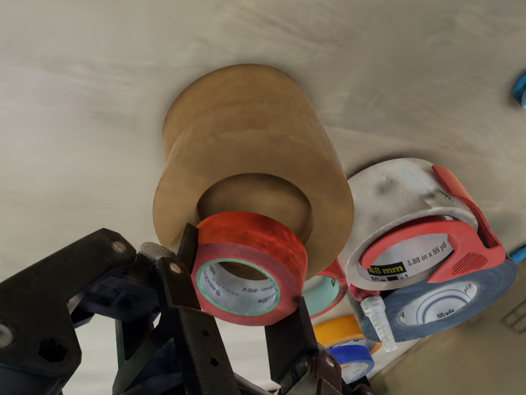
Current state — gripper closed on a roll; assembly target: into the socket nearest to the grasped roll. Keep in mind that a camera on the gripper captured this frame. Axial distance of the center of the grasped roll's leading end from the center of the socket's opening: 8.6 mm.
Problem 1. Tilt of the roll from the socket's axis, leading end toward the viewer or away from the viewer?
Toward
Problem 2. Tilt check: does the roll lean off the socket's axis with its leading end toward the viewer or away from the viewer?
Toward
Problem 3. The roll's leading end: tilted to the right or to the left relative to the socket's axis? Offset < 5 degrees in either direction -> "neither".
Right
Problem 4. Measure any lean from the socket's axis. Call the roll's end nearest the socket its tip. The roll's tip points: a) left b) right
b
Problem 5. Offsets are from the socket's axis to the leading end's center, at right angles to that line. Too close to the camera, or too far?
Too far.
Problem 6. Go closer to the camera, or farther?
Closer.
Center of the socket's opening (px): [253, 223]
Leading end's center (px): [248, 255]
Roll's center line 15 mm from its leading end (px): [240, 280]
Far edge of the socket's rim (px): [253, 267]
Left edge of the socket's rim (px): [193, 223]
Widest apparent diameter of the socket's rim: 120 px
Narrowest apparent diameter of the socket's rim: 94 px
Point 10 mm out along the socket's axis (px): [253, 237]
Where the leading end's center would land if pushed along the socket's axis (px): [248, 242]
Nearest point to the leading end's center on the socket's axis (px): [253, 235]
